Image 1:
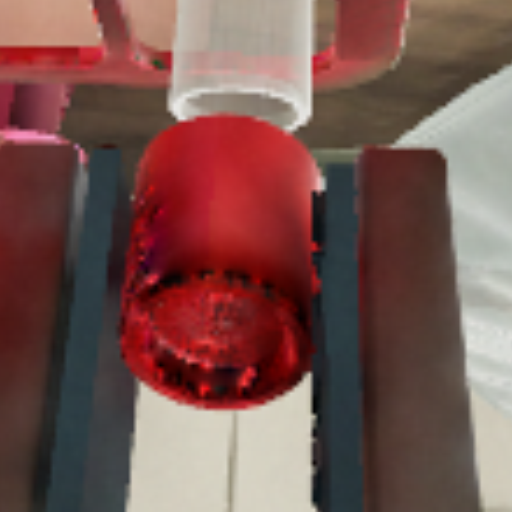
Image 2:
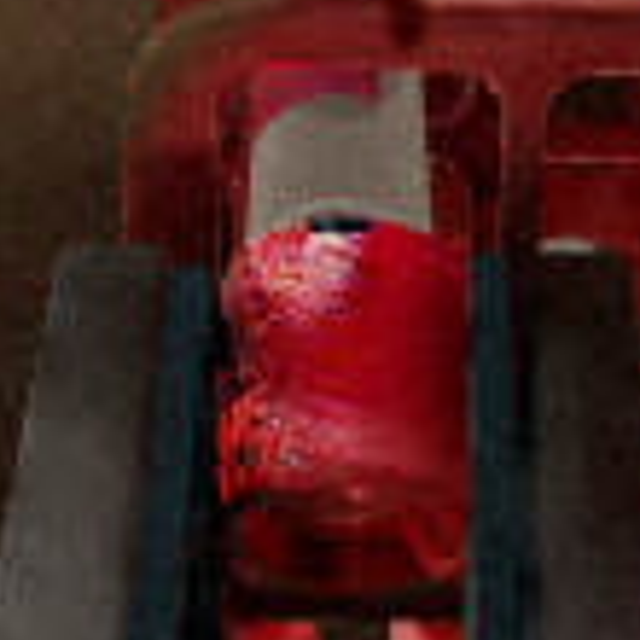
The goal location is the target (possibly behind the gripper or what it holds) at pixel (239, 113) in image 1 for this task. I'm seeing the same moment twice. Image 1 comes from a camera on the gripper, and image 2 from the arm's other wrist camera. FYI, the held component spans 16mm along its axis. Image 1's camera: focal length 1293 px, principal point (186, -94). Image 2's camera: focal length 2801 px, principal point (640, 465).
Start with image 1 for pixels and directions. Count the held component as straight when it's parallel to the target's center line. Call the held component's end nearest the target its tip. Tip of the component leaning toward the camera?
No
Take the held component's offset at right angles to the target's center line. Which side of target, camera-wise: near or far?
Far.
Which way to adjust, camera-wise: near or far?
Near.
